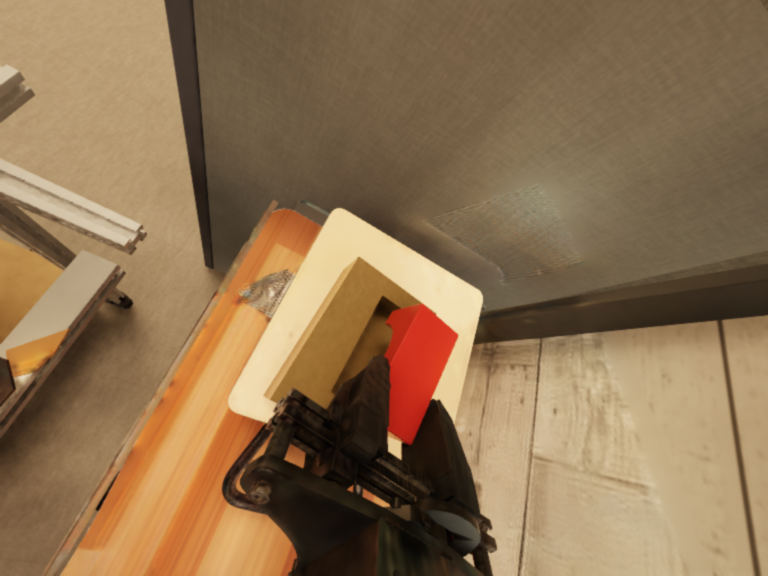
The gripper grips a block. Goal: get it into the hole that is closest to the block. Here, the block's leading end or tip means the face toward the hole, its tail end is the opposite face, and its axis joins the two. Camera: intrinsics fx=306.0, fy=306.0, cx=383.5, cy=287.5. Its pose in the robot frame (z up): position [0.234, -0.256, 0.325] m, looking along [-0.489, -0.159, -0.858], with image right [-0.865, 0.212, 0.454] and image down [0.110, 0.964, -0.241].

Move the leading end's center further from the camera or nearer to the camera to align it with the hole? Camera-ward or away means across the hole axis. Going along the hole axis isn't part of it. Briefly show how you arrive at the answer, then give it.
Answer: Leading end at (385, 368), hole at (380, 354)
Gap along the axis ≈ 8.1 mm
Pushed straight in, it lands at (379, 368)
Its miss has a component of 2.3 px nearer to the camera
Scale that way ≈ 1.52 px/mm
Offset = 2.3 / 1.52 = 1.5 mm
Final answer: Further
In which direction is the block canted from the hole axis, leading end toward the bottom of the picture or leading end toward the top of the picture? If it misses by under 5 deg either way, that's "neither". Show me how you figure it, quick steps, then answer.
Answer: Leading end at (385, 368)
30 mm back along its center line: (417, 370)
If it were straight, that would be at (414, 367)
The difference has a component of 2.8 px toward the bottom of the picture
At about 2.17 px/mm, that's 2.8 / 2.17 = 1.3 mm
Its tail end leans asin(1.3 / 30) = 2° that way, so its leading end points toward the top of the picture
Final answer: neither
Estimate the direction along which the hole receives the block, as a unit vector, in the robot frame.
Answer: [0.00, 0.00, -1.00]
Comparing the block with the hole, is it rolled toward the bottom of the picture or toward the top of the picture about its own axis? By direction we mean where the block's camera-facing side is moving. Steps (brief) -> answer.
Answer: Across its leading end, its midline runs from (358, 419) to (409, 324)
Matched to the hole, that would run from (360, 421) to (407, 323)
So it's rolled about 3° toward the top of the picture
Final answer: Up
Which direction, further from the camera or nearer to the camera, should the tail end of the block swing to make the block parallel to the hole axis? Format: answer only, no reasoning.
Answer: Nearer
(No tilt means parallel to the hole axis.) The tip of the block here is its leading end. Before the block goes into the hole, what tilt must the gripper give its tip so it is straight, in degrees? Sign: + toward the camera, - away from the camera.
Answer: -2°
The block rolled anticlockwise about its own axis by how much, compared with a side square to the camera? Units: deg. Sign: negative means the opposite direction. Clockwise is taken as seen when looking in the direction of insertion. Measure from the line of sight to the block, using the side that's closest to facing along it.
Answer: -29
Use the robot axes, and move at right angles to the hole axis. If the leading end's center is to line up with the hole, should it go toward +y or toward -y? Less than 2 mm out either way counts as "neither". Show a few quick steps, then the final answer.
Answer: Move toward the bottom of the picture ≈ -8.4 mm, along [0.15, 0.99, 0.00]
Move further from the camera ≈ 1.5 mm, along [-0.99, 0.15, 0.00]
y: -8.4 × 0.99 + 1.5 × 0.15 = -8.1 mm
Final answer: -y
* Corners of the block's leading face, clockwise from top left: (392, 310), (425, 338), (378, 433), (337, 405)
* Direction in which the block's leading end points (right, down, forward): [-0.50, 0.20, 0.85]
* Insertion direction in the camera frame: [-0.45, 0.24, 0.86]
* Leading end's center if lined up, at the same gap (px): (387, 353)
